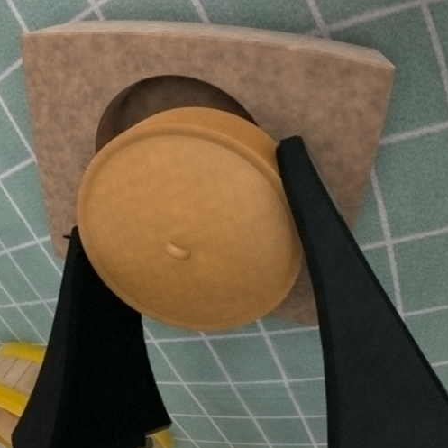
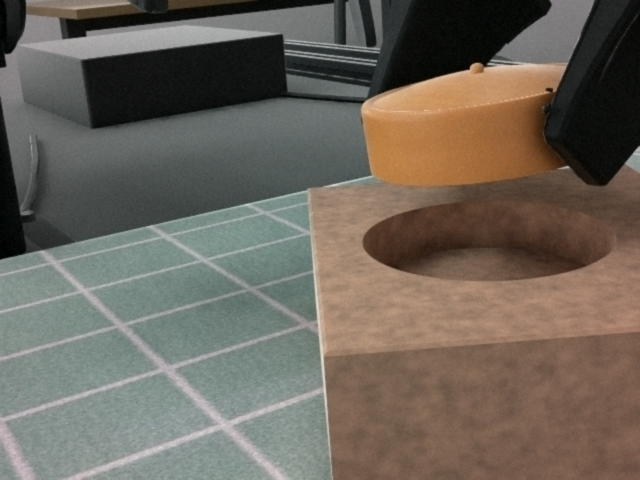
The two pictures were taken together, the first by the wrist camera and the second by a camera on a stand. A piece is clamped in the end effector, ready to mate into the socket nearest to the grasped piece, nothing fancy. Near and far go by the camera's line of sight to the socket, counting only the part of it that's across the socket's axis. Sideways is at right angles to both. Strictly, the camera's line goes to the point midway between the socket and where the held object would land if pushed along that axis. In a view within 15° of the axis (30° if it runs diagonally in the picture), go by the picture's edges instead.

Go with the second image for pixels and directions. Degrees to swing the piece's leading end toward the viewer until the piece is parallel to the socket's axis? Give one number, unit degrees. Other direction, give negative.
-1
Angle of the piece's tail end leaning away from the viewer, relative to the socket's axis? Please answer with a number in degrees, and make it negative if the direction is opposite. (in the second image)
1
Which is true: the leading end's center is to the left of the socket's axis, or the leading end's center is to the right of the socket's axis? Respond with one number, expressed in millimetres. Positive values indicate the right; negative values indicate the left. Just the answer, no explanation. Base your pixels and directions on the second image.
0.5
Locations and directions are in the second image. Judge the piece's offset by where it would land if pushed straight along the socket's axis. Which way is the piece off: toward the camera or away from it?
Away from the camera, 13.7 mm.
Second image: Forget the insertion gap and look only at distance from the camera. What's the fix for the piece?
Move it toward the camera.
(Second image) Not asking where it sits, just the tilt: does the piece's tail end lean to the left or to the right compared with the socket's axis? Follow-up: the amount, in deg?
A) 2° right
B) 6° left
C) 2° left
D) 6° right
B
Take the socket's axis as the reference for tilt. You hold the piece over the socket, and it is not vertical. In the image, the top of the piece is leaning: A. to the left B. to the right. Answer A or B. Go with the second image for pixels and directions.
A
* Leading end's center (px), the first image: [199, 211]
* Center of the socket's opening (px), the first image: [177, 167]
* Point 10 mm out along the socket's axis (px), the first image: [166, 180]
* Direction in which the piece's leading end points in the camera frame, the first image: [0.31, -0.47, 0.82]
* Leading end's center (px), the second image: [487, 153]
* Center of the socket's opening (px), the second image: [486, 236]
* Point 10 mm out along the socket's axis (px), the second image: [485, 198]
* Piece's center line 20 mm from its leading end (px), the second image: [477, 77]
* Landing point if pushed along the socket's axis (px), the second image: [487, 219]
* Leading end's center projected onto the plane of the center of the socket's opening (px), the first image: [215, 183]
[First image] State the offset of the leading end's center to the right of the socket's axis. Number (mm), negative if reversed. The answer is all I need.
13.4
